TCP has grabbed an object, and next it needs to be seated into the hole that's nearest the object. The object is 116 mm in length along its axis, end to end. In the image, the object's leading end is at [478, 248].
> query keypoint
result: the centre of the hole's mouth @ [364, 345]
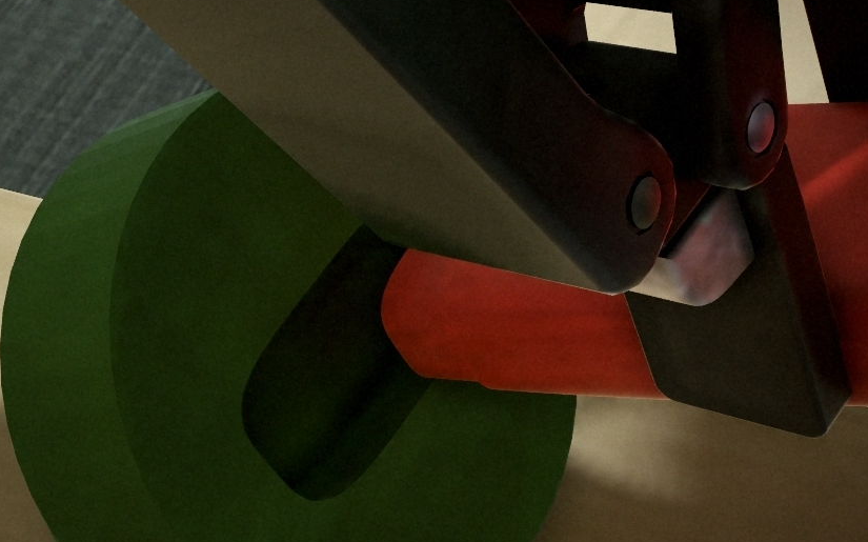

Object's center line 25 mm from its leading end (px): [611, 249]
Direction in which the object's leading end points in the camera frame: [-0.63, -0.01, 0.78]
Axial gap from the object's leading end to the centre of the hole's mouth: 5 mm
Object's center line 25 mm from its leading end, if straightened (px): [606, 218]
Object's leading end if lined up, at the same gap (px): [388, 341]
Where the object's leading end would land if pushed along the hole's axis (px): [454, 254]

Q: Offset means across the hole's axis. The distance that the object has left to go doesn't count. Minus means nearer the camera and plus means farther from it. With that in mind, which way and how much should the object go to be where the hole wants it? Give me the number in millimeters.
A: -19 mm

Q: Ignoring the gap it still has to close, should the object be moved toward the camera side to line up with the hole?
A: Yes

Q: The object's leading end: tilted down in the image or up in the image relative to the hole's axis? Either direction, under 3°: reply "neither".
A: Up

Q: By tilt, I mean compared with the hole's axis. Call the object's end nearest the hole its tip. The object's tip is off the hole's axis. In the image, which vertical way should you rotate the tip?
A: Down
